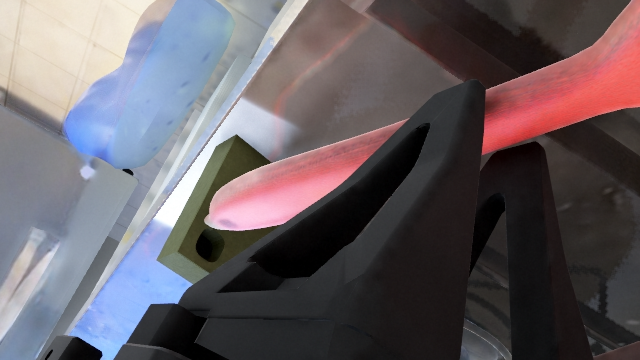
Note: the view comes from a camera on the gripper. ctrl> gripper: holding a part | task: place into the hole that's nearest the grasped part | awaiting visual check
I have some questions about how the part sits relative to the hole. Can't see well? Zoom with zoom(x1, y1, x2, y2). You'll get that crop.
zoom(110, 150, 250, 290)
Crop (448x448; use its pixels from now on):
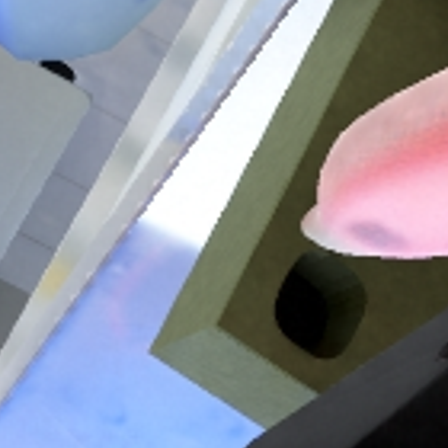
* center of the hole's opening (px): [321, 304]
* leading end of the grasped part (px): [317, 225]
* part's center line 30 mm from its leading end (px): [424, 187]
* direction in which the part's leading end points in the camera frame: [-0.58, 0.21, 0.79]
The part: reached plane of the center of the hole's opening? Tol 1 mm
no
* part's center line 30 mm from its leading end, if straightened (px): [443, 169]
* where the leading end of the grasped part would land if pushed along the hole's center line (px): [279, 242]
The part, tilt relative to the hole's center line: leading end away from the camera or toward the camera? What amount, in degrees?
away, 6.8°
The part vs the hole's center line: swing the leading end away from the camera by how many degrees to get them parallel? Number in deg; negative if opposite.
-6.8
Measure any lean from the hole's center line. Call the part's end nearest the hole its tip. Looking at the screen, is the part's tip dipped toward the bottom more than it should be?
No
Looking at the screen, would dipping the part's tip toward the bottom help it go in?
Yes
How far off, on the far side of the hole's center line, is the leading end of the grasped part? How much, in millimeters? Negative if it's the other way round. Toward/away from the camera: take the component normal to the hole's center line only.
-2.5
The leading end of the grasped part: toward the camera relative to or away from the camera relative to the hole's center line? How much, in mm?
toward, 2.5 mm
